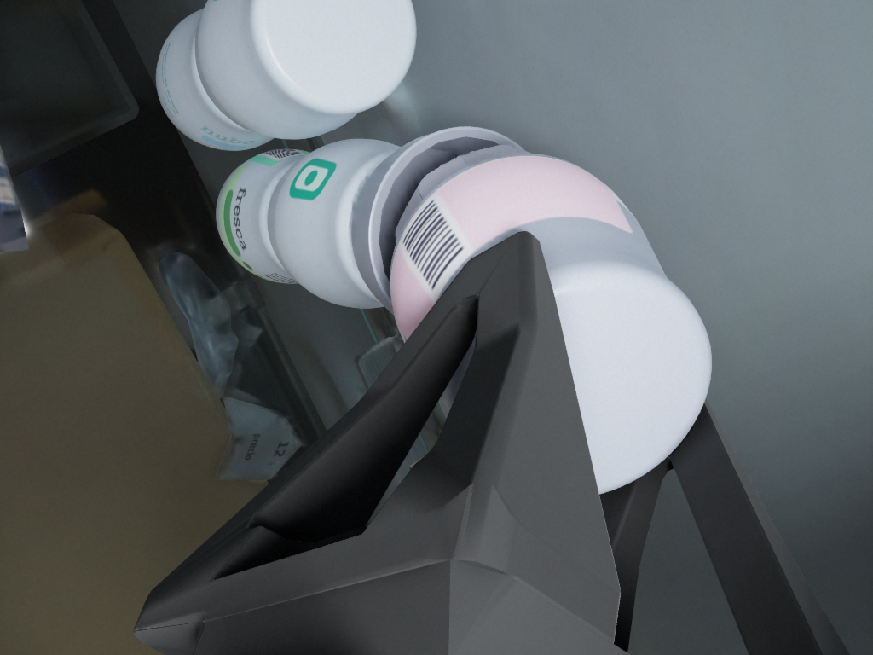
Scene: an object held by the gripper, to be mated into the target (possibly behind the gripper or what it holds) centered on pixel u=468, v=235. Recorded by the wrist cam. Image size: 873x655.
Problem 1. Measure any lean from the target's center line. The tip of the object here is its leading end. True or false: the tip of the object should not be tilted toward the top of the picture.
True

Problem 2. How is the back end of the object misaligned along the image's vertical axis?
Tilted down

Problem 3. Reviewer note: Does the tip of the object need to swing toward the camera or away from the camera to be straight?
The tip needs to swing 13° toward the camera.

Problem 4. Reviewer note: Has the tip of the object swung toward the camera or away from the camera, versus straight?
The tip has swung 13° away from the camera.
